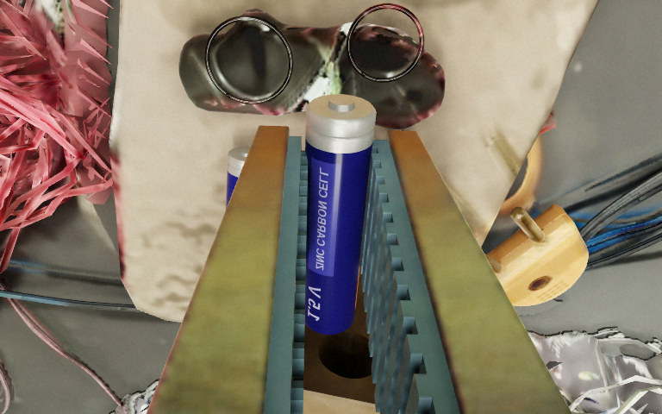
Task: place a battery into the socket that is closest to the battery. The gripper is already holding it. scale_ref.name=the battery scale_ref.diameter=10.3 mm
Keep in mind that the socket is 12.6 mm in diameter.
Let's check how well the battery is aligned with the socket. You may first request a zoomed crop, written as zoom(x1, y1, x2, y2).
zoom(160, 64, 510, 414)
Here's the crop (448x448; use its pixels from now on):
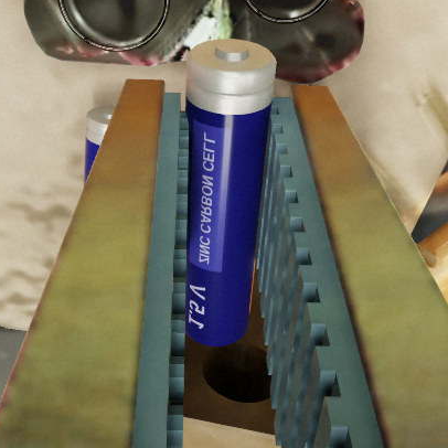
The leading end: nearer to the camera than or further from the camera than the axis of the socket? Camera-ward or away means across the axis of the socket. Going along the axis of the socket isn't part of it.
Further
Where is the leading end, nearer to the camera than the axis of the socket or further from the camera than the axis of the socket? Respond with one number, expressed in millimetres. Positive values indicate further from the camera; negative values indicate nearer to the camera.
2
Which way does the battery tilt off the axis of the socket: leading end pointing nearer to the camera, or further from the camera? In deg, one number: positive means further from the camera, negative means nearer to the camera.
7
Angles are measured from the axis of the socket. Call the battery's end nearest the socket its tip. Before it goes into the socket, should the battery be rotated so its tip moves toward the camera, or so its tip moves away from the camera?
It should be rotated so its tip moves toward the camera.
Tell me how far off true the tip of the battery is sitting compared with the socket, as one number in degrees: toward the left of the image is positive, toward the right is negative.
-4°
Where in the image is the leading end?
(215, 322)
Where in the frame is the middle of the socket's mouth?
(242, 371)
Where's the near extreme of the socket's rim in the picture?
(237, 401)
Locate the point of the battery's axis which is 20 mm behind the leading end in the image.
(221, 218)
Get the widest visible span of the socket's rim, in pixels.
82
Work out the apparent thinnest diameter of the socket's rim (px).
58
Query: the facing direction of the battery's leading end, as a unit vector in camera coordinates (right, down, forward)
[-0.05, 0.83, 0.56]
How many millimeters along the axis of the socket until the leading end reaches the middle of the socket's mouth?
7 mm
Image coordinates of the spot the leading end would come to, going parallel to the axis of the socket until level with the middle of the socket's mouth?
(208, 356)
